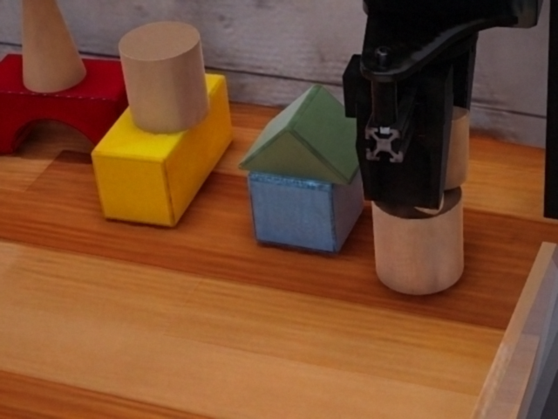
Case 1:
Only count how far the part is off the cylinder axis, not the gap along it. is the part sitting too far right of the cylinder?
yes
